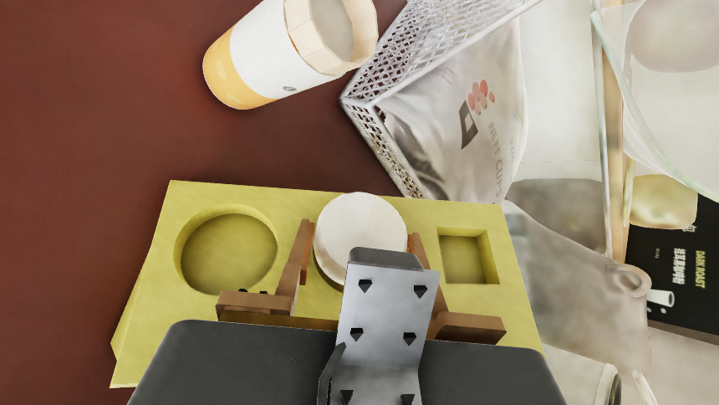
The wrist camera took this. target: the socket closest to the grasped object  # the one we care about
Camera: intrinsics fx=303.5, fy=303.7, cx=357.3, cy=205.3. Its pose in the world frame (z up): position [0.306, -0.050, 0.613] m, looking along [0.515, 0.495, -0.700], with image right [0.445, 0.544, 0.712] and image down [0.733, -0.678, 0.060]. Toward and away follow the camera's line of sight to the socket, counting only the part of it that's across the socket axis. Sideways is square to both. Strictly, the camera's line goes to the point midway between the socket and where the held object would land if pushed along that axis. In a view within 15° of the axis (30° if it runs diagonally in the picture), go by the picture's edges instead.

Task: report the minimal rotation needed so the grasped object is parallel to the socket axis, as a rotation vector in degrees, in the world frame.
[-1, 1, -1]
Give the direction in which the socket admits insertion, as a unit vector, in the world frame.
[0.69, 0.00, -0.73]
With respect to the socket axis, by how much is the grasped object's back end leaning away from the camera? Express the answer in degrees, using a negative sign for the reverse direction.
-0.8
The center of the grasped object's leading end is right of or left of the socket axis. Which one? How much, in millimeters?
left, 2.5 mm
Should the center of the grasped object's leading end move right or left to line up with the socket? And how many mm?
right, 2.5 mm
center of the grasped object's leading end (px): (356, 245)
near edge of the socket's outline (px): (334, 289)
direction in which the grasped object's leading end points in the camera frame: [-0.19, 0.46, 0.87]
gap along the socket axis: 8.7 mm
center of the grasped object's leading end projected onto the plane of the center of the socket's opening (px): (353, 249)
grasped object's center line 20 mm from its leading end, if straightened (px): (363, 232)
